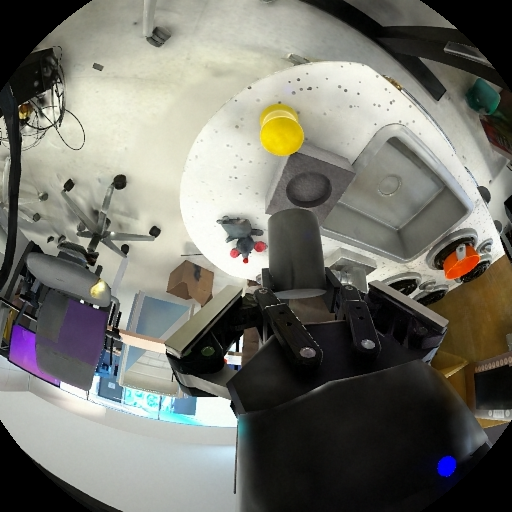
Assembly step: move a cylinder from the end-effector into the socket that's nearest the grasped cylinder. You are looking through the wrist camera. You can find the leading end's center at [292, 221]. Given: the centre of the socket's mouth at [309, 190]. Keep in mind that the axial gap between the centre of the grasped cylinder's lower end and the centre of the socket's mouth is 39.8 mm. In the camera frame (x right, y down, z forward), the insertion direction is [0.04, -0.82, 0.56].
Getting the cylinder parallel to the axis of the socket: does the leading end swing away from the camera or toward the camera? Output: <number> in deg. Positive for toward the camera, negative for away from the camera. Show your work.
If it were straight, the cylinder would be seen about 46° from end-on
It's seen about 61° from end-on
Its back end leans 61 - 46 = 15° away from the camera, so its leading end points toward the camera
=> -15
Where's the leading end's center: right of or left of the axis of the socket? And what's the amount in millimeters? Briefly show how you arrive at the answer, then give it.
Leading end at [292, 221], socket at [309, 190]
Gap along the axis ≈ 39.8 mm
Pushed straight in, it lands at [289, 192]
Its miss has a component of 19.7 px left
Scale that way ≈ 1.02 px/mm
Offset = 19.7 / 1.02 = 19.3 mm
=> Left, 19.3 mm
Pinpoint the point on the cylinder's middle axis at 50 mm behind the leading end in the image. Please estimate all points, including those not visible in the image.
[297, 279]
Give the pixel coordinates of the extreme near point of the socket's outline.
[306, 171]
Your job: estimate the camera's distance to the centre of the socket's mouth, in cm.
20.9 cm
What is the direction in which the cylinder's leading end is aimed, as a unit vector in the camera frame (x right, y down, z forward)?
[-0.01, -0.94, 0.35]
